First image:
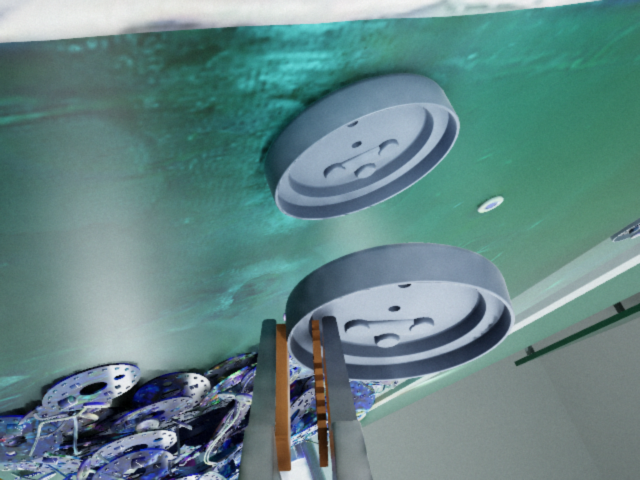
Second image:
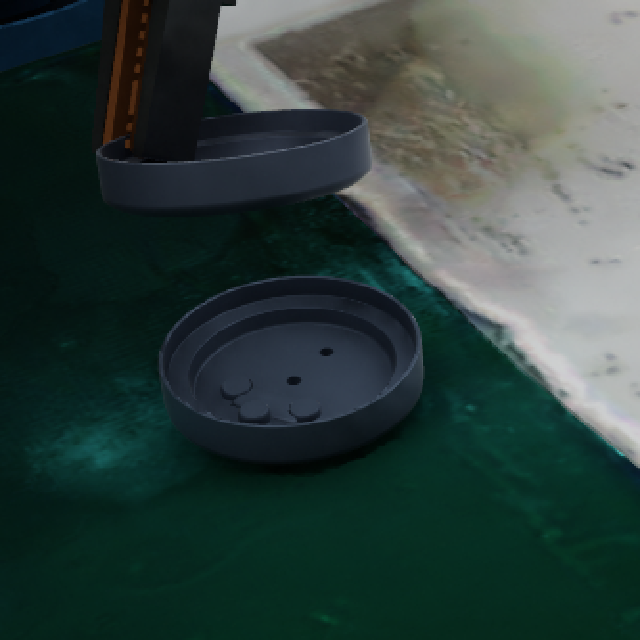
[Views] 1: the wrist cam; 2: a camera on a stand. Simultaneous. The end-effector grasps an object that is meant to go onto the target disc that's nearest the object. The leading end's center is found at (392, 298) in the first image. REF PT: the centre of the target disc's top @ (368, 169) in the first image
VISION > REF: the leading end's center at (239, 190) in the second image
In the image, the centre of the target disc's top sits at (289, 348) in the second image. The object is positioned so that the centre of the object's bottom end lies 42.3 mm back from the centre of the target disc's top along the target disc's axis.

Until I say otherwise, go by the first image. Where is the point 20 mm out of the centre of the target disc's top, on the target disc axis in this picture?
(393, 222)
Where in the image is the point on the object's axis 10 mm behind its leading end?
(397, 329)
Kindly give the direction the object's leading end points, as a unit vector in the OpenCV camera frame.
[-0.07, -0.82, 0.57]
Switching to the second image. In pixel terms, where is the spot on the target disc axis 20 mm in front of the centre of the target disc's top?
(281, 280)
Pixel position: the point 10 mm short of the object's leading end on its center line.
(233, 148)
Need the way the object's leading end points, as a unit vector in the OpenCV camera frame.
[0.10, 0.96, 0.26]
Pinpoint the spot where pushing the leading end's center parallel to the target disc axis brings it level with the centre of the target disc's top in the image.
(258, 336)
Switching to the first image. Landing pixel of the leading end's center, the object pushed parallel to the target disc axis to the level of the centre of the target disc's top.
(340, 180)
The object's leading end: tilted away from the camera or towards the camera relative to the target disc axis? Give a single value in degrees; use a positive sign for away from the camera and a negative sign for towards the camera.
17
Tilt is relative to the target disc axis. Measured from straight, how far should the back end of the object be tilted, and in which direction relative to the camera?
17°, away from the camera
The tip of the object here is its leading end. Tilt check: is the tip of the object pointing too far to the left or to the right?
right
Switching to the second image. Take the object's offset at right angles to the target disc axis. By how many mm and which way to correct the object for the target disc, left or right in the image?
7 mm right
